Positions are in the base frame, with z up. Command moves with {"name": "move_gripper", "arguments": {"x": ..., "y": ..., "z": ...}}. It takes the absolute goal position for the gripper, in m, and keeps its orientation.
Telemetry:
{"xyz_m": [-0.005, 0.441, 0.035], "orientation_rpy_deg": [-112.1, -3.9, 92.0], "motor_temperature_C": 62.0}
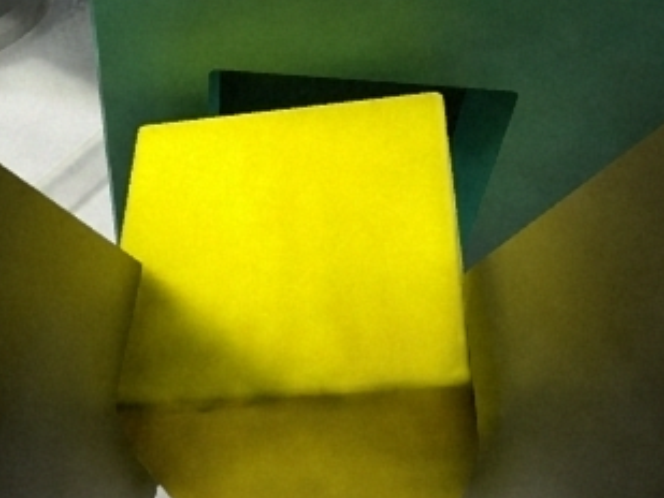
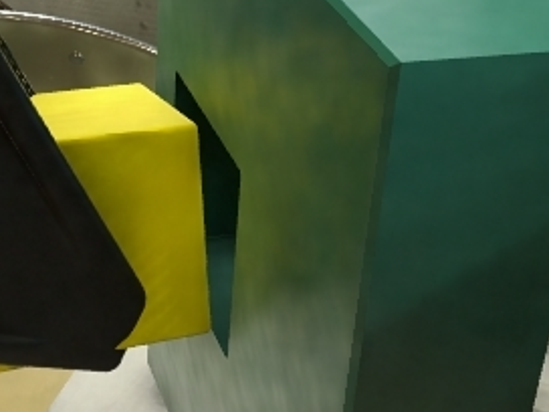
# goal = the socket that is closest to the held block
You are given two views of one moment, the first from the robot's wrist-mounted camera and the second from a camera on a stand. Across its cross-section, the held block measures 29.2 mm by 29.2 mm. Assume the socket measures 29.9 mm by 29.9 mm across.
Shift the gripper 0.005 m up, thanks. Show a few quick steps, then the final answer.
Now at [-0.005, 0.441, 0.035]
Move by [0.000, 0.000, 0.005]
x: -0.005 + 0.000 = -0.005
y: 0.441 + 0.000 = 0.441
z: 0.035 + 0.005 = 0.040
Answer: {"name": "move_gripper", "arguments": {"x": -0.005, "y": 0.441, "z": 0.040}}
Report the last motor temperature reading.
62.0 C
